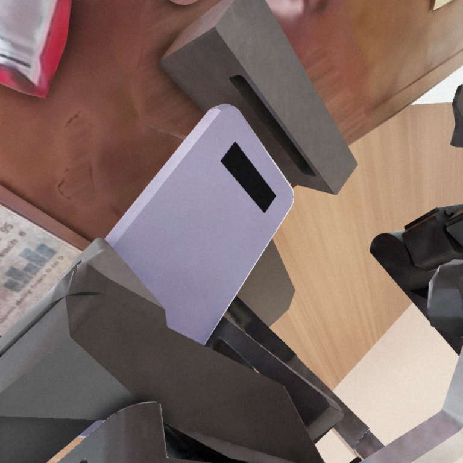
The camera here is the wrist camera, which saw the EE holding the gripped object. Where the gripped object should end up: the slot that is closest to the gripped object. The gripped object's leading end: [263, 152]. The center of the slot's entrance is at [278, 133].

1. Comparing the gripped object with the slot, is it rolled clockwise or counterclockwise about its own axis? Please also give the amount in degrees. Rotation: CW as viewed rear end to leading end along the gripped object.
0°
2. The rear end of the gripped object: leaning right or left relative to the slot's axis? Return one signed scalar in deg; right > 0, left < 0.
0
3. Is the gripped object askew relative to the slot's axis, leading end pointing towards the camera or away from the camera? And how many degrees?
11° away
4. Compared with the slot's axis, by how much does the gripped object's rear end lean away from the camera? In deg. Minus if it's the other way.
-11
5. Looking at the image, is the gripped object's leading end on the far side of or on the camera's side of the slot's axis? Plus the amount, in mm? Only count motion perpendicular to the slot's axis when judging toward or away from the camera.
1.7 mm to the far side
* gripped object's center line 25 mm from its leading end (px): [240, 185]
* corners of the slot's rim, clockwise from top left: [227, 77], [242, 73], [318, 177], [303, 174]
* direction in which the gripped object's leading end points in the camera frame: [0.55, -0.80, 0.23]
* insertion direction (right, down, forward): [0.58, -0.81, 0.04]
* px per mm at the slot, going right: 1.7
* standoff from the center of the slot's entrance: 14.1 mm
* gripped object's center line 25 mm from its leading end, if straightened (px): [238, 186]
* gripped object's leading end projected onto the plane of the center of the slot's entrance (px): [277, 133]
